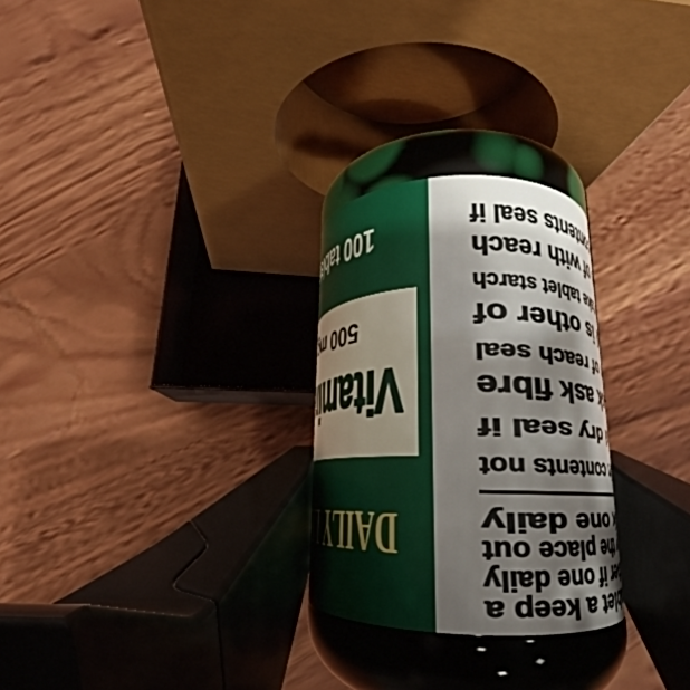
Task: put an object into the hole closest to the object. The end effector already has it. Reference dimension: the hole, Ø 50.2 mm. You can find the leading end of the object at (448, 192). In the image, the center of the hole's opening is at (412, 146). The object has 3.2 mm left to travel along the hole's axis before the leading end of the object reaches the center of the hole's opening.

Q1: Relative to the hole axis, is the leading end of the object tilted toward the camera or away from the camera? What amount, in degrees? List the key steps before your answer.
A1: If it were straight, the object would be seen about 60° from end-on
It's seen about 61° from end-on
Its back end leans 61 - 60 = 1° away from the camera, so its leading end points toward the camera
So: 1 deg toward
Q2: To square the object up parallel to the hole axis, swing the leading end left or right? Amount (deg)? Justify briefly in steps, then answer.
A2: Leading end at (448, 192)
50 mm back along its center line: (455, 450)
If it were straight, that would be at (453, 450)
The difference has a component of 2.6 px right
At about 5.84 px/mm, that's 2.6 / 5.84 = 0.4 mm
Its back end leans asin(0.4 / 50) = 0° that way
So: 0 deg
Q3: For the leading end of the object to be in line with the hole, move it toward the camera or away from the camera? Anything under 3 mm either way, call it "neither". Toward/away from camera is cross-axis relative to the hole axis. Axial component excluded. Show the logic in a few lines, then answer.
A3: Leading end at (448, 192), hole at (412, 146)
Gap along the axis ≈ 3.2 mm
Pushed straight in, it lands at (448, 177)
Its miss has a component of 32.4 px away from the camera
Scale that way ≈ 2.94 px/mm
Offset = 32.4 / 2.94 = 11.0 mm
So: toward
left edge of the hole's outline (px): (278, 153)
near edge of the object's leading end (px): (451, 121)
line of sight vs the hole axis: 56 deg
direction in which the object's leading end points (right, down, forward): [0.02, -0.96, 0.27]
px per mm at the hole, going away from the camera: 3.2
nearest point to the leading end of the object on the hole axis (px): (412, 162)
